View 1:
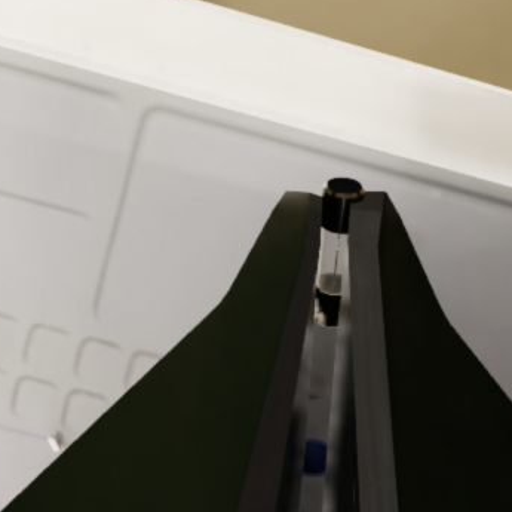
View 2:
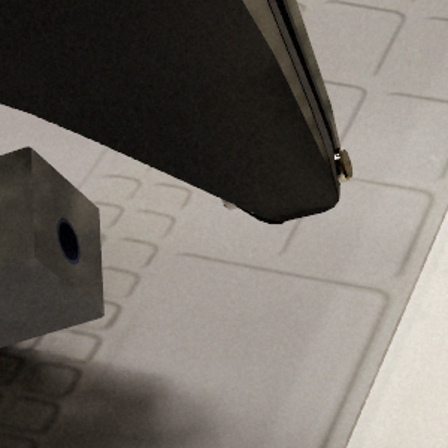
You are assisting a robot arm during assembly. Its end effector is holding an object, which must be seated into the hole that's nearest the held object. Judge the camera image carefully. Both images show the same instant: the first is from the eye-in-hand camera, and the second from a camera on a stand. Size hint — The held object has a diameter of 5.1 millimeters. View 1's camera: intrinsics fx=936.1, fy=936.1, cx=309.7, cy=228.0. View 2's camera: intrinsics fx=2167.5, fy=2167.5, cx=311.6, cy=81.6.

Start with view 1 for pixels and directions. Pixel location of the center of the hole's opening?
[312, 457]

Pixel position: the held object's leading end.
[330, 317]

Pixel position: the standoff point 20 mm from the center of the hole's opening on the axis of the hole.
[323, 353]

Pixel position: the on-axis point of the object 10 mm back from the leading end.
[337, 252]

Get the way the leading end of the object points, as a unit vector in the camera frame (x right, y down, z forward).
[-0.08, 0.87, 0.50]

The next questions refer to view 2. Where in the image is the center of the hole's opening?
[68, 241]

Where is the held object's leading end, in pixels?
[224, 194]

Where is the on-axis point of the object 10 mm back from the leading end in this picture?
[286, 178]

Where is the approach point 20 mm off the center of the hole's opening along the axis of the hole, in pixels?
[186, 204]

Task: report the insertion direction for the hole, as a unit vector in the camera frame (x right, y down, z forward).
[-0.91, 0.29, 0.28]

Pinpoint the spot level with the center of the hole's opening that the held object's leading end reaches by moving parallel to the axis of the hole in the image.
[68, 242]

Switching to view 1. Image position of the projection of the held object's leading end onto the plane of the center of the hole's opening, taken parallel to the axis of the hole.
[314, 457]

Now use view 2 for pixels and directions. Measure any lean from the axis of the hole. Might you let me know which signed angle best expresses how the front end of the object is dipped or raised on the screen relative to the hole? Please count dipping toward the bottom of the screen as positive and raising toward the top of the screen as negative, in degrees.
-3°

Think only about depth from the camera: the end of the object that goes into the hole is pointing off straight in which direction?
Toward the camera

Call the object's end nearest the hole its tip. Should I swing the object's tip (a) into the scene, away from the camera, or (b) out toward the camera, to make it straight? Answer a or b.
a
